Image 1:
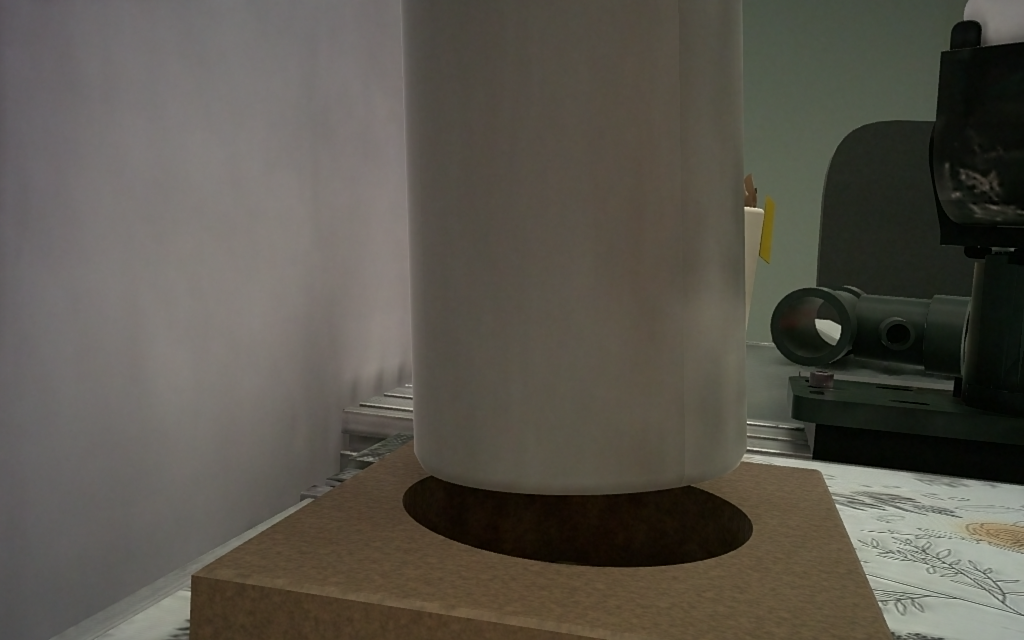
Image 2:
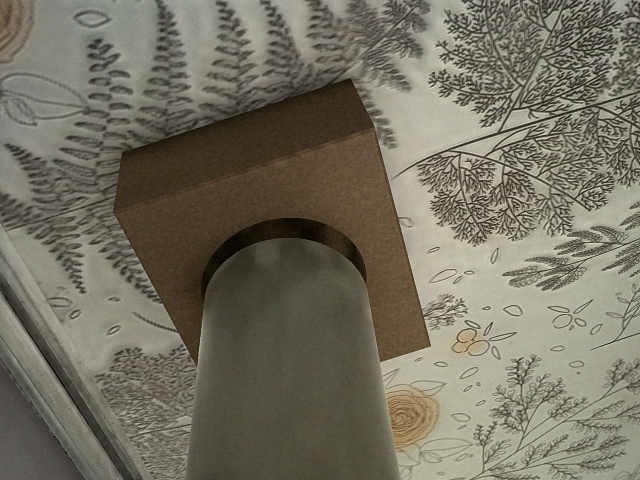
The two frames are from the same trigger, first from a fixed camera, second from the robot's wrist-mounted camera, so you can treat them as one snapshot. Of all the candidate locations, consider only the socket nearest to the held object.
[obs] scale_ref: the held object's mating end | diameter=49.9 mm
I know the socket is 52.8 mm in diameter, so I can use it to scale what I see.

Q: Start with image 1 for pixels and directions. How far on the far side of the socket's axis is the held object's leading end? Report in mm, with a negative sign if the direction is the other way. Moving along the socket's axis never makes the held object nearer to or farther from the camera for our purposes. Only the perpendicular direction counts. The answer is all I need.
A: 0.6
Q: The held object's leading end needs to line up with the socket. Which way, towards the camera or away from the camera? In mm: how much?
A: Towards, 0.6 mm
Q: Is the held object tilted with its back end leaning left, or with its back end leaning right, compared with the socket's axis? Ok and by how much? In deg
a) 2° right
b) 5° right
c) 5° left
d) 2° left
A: c
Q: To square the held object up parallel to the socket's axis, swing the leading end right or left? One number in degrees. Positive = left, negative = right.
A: 5
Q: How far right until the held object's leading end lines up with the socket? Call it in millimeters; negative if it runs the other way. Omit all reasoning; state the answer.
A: 0.0
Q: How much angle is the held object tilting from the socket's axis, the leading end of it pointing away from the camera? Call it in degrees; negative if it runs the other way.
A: -1
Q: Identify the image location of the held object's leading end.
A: [578, 456]
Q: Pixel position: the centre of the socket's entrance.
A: [575, 505]
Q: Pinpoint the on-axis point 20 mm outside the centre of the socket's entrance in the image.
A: [584, 376]
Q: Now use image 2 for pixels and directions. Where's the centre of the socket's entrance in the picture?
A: [284, 288]
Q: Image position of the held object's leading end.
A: [286, 301]
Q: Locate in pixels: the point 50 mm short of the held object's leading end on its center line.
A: [291, 429]
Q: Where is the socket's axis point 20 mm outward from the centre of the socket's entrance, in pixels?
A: [292, 329]
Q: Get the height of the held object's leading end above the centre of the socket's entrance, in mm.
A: 7.5 mm
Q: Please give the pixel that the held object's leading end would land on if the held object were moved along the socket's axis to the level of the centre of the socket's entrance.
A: [284, 286]
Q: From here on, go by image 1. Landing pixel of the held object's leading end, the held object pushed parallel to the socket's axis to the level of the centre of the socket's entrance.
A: [575, 504]
